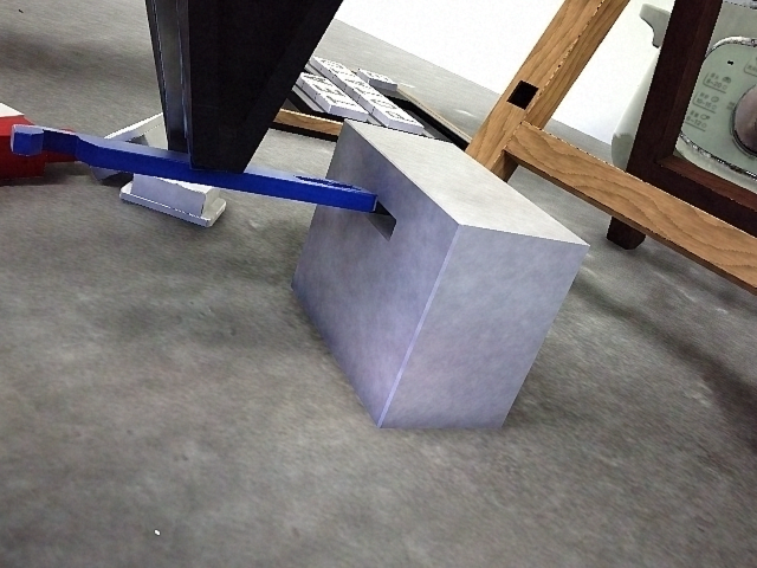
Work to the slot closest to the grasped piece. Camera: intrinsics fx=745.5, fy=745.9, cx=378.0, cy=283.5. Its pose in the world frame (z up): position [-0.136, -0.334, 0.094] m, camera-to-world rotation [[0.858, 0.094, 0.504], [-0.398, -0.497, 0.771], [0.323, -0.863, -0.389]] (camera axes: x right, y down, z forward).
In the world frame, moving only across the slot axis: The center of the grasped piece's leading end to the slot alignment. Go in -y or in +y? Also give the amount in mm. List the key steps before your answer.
Move down in the image ≈ 3.4 mm, along [0.00, -0.34, -0.94]
Move away from the camera ≈ -1.7 mm, along [0.00, 0.94, -0.34]
y: 3.4 × -0.34 + -1.7 × 0.94 = -2.8 mm
Answer: 2.8 mm -y
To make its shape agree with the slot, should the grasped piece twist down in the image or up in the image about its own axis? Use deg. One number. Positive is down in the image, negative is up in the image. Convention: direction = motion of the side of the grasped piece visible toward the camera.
+12
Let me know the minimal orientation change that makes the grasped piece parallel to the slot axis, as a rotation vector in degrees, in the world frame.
[0, 0, 1]
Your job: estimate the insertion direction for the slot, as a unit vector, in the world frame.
[1.00, 0.00, 0.00]
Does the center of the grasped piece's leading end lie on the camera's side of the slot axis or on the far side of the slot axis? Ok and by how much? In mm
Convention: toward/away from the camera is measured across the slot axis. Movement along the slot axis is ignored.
1.7 mm to the far side
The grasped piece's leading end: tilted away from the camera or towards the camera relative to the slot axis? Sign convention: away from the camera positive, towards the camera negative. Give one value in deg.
-1
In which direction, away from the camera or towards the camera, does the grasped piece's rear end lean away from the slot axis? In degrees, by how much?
1° away
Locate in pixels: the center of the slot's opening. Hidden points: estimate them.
(377, 215)
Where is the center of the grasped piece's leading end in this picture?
(367, 198)
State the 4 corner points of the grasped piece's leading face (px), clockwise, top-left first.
(357, 185), (381, 196), (377, 213), (353, 201)
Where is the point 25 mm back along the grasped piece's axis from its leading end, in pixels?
(269, 181)
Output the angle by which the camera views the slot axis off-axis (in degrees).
60
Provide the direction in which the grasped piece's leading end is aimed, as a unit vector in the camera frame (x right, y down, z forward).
[0.86, 0.10, 0.50]
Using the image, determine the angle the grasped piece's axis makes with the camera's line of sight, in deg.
62
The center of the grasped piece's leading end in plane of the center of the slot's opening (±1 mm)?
No
